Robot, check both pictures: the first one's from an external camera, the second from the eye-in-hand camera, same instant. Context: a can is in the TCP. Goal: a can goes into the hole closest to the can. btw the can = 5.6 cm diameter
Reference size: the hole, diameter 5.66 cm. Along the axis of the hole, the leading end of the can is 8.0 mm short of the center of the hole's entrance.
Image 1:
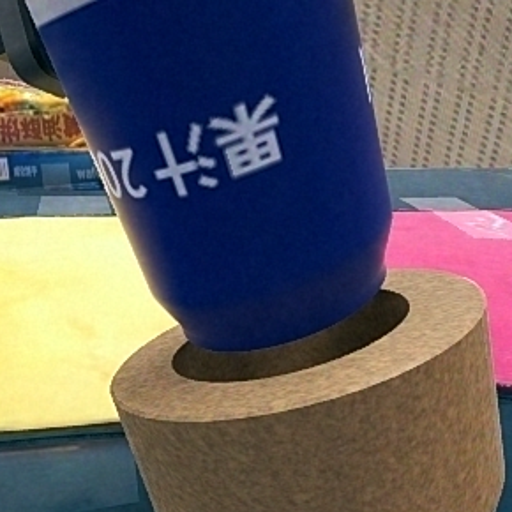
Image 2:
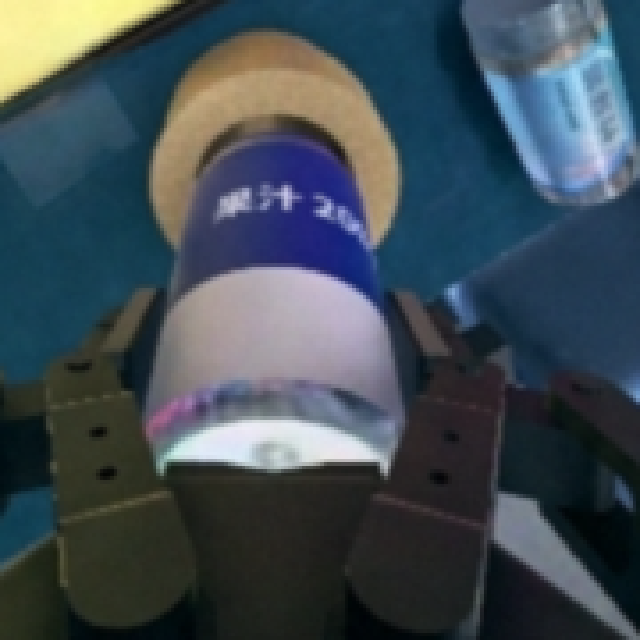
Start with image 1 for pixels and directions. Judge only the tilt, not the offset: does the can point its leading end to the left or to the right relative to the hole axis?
Right
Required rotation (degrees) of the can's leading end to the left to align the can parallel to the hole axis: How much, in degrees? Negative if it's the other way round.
3
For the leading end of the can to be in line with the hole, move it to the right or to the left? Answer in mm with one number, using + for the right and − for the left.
-0.7
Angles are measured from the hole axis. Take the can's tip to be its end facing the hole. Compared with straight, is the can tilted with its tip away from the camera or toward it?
It's tilted with its tip away from the camera.
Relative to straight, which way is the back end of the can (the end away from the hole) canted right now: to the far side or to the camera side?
Camera side
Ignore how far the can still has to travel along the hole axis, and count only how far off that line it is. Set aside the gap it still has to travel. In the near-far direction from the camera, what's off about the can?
It's too far from the camera.
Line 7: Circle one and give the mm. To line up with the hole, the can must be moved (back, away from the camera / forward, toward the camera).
Forward, toward the camera, 2.5 mm
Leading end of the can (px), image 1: x=280, y=294
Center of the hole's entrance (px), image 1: x=286, y=329
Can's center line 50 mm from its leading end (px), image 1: x=210, y=63
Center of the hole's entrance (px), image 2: x=274, y=190
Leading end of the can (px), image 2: x=275, y=194
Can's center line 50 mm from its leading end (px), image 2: x=274, y=304
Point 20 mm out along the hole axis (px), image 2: x=275, y=218
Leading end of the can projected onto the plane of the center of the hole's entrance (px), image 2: x=275, y=184
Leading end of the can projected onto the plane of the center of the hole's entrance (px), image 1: x=288, y=325
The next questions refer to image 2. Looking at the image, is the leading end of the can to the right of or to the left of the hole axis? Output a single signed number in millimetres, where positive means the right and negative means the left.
0.2
